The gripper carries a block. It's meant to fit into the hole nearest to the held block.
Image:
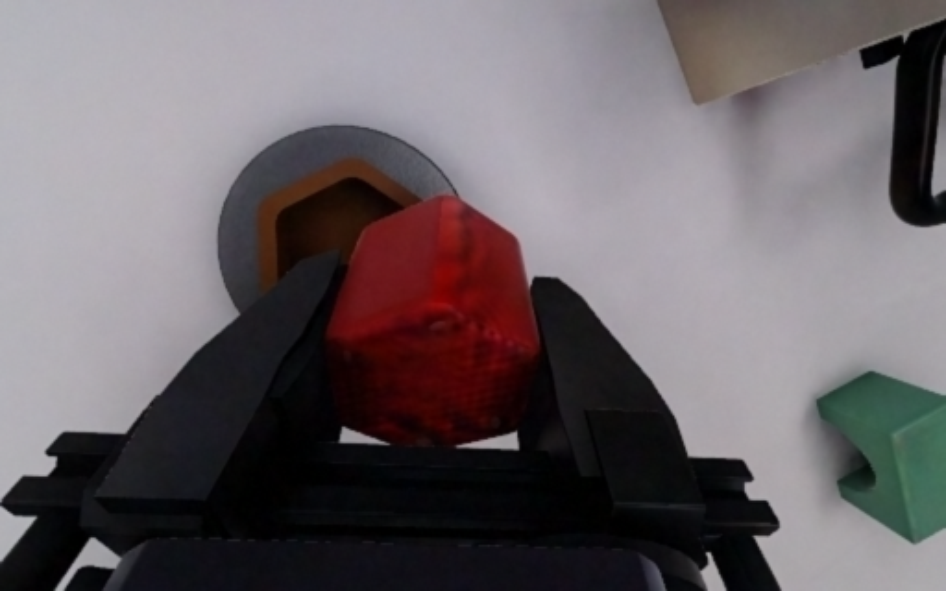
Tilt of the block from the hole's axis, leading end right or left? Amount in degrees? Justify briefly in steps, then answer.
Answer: Leading end at [440, 268]
30 mm back along its center line: [433, 351]
If it were straight, that would be at [452, 292]
The difference has a component of 19.4 px left
At about 5.04 px/mm, that's 19.4 / 5.04 = 3.8 mm
Its back end leans asin(3.8 / 30) = 7° that way, so its leading end points right
Answer: Right, 7°
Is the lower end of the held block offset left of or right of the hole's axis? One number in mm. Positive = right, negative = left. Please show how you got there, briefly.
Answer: Leading end at [440, 268], hole at [351, 256]
Gap along the axis ≈ 15.9 mm
Pushed straight in, it lands at [436, 261]
Its miss has a component of 84.4 px right
Scale that way ≈ 3.42 px/mm
Offset = 84.4 / 3.42 = 24.7 mm
Answer: 24.7
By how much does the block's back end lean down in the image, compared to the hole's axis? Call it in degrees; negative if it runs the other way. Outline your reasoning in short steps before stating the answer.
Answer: Leading end at [440, 268]
30 mm back along its center line: [433, 351]
If it were straight, that would be at [452, 292]
The difference has a component of 62.7 px down in the image
At about 4.85 px/mm, that's 62.7 / 4.85 = 12.9 mm
Its back end leans asin(12.9 / 30) = 25° that way, so its leading end points up in the image
Answer: 25
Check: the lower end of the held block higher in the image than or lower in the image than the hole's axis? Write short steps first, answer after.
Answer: Leading end at [440, 268], hole at [351, 256]
Gap along the axis ≈ 15.9 mm
Pushed straight in, it lands at [436, 261]
Its miss has a component of 5.9 px down in the image
Scale that way ≈ 3.34 px/mm
Offset = 5.9 / 3.34 = 1.8 mm
Answer: Lower
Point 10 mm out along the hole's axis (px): [346, 261]
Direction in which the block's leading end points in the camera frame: [-0.01, -0.62, 0.79]
